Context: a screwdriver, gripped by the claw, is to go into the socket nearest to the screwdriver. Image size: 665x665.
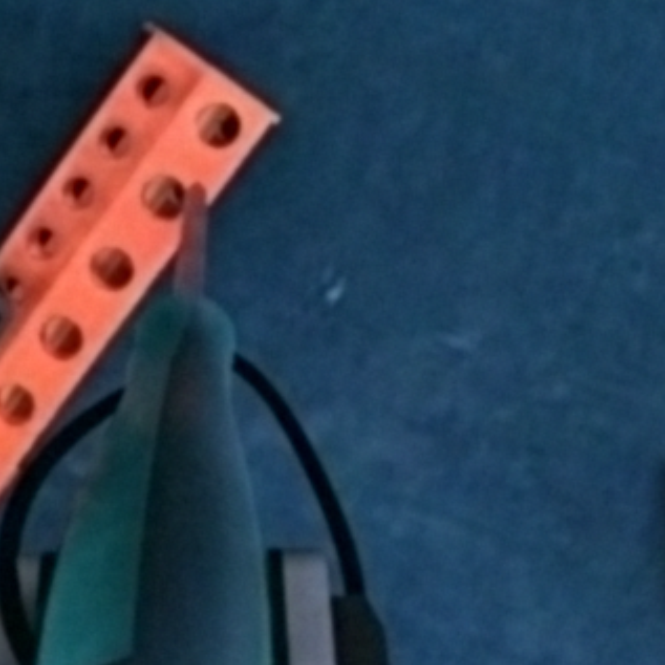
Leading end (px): (196, 184)
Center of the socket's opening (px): (217, 125)
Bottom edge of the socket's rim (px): (217, 148)
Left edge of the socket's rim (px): (194, 125)
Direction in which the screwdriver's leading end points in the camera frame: [0.04, -0.41, 0.91]
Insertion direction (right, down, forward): [0.10, -0.18, 0.98]
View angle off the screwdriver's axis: 17°

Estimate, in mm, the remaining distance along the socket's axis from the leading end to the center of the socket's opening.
Can't tell exactly when looking along the axis: roughly 5 to 34 mm. A look from the side would help.
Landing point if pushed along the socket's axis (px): (201, 182)

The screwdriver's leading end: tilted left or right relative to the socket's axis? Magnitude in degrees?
Left, 4°

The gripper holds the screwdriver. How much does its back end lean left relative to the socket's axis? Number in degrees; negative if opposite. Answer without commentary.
-4

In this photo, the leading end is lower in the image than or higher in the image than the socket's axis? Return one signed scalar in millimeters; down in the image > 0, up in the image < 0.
16

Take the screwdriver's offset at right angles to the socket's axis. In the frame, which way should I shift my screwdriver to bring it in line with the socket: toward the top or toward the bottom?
top

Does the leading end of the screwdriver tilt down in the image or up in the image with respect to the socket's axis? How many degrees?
Up, 14°

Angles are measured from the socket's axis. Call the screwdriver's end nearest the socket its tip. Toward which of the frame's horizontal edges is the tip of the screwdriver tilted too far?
Toward the top edge
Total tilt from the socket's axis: 15°
